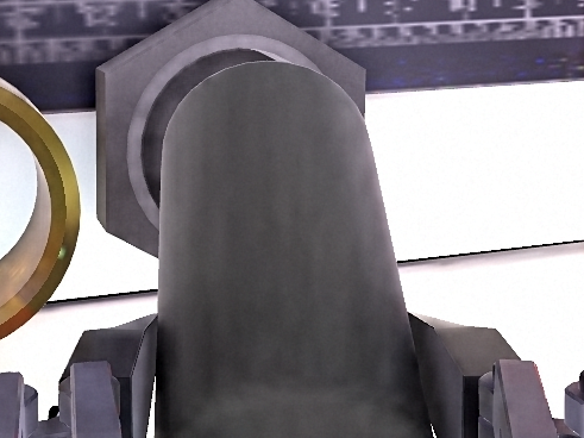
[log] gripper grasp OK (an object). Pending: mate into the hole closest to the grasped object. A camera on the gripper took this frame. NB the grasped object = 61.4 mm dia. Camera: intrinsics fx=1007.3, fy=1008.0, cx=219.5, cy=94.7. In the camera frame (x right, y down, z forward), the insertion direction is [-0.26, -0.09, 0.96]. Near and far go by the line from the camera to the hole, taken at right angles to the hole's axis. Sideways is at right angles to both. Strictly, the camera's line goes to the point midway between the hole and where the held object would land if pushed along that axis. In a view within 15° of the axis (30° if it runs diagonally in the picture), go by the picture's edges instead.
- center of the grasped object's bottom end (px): (265, 151)
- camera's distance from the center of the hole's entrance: 31.4 cm
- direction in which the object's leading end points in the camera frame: [-0.01, -0.45, 0.89]
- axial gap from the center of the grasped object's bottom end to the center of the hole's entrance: 14.0 mm
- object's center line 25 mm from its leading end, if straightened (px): (293, 165)
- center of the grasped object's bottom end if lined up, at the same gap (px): (253, 155)
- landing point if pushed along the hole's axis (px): (252, 145)
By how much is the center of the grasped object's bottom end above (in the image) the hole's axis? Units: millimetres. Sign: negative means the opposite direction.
2.7
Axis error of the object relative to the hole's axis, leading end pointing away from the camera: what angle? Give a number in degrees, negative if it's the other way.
3
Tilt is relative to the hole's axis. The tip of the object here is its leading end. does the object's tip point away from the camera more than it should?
yes
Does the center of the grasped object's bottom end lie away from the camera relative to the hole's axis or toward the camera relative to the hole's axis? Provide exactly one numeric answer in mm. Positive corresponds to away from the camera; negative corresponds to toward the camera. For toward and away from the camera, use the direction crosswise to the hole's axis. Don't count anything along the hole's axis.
3.1
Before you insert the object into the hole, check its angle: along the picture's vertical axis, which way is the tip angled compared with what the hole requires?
Up
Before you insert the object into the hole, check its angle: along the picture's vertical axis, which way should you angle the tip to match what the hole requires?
Down
